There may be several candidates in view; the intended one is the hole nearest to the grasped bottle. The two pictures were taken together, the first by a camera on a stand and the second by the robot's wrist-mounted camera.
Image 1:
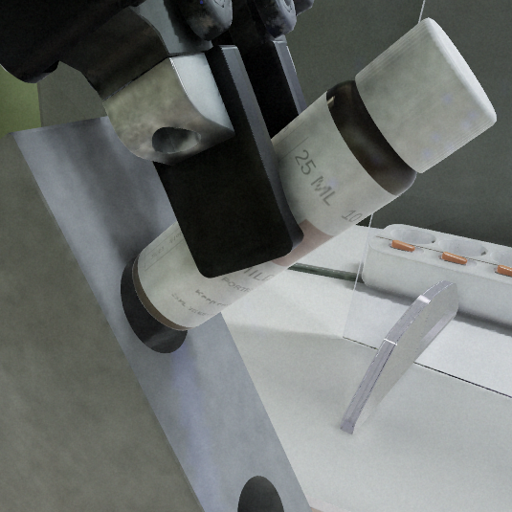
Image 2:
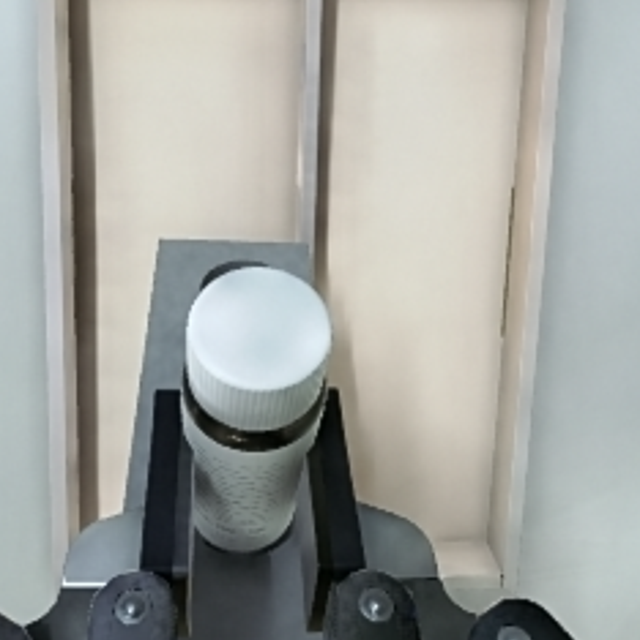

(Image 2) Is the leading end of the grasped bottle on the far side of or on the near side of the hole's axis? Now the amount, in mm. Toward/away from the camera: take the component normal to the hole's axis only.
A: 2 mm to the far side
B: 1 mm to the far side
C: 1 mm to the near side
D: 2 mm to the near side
D
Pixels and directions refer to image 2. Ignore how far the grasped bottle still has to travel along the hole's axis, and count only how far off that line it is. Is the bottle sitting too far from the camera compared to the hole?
No
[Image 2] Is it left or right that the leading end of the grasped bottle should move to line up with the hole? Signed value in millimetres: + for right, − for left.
1
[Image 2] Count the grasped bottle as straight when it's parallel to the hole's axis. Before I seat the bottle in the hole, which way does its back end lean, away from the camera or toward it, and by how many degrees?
Toward the camera, by 13.0 degrees.
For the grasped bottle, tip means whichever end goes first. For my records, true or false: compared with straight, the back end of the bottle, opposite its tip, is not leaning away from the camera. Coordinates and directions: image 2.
True
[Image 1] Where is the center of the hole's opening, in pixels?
[156, 303]
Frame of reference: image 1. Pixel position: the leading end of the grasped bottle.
[165, 292]
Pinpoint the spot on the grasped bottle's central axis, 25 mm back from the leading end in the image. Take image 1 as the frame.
[235, 239]
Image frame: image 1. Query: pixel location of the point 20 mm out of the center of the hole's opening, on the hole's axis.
[219, 281]
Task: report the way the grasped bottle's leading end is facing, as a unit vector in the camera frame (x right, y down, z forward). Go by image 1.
[-0.64, 0.42, 0.64]
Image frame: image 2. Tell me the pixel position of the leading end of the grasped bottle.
[241, 501]
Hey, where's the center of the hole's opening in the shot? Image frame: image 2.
[244, 502]
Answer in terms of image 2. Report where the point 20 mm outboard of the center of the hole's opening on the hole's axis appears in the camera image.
[247, 451]
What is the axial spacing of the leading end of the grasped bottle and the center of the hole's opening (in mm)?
4
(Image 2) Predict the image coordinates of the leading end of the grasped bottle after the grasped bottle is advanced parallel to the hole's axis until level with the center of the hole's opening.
[241, 510]
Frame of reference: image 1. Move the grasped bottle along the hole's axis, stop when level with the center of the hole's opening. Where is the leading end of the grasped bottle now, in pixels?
[154, 296]
